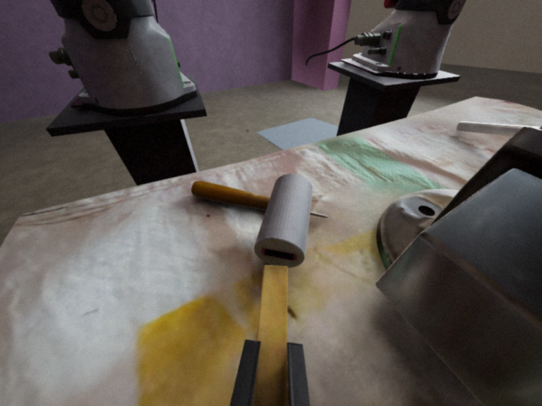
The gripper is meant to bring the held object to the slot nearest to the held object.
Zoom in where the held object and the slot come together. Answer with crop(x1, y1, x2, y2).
crop(200, 200, 370, 370)
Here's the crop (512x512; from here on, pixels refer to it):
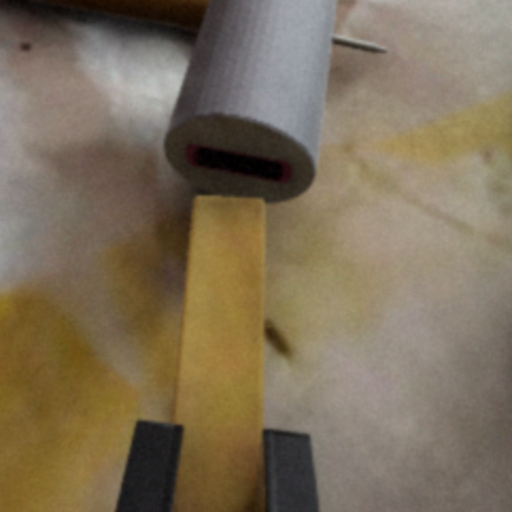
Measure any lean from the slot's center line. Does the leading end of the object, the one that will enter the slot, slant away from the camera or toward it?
toward
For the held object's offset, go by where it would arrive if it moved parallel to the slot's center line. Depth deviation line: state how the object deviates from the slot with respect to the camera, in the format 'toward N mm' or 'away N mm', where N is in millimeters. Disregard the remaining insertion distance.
toward 1.9 mm
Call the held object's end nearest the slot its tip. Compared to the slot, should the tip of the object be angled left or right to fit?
Right.
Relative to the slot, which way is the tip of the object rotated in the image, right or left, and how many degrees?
Left, 9 degrees
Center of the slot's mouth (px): [237, 163]
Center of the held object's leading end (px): [229, 197]
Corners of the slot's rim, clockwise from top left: [193, 145], [283, 163], [280, 181], [194, 164]
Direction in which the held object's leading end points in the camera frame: [0.07, -0.80, 0.59]
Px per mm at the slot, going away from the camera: 2.6
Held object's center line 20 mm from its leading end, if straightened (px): [205, 305]
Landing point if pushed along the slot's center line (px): [237, 158]
